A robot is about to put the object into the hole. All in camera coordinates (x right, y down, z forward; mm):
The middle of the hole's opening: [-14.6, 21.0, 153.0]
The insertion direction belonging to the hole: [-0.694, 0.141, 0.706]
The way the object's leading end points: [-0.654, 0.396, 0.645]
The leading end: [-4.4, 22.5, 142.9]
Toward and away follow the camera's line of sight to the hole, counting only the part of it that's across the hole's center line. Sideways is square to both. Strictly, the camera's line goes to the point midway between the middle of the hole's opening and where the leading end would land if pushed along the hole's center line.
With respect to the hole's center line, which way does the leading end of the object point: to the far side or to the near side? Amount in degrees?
0 deg
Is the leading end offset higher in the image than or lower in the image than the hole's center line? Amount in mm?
lower, 3 mm
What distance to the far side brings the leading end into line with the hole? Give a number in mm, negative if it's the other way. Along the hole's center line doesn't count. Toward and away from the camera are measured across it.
0
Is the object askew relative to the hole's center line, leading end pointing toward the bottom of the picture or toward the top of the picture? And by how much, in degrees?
down, 15 deg
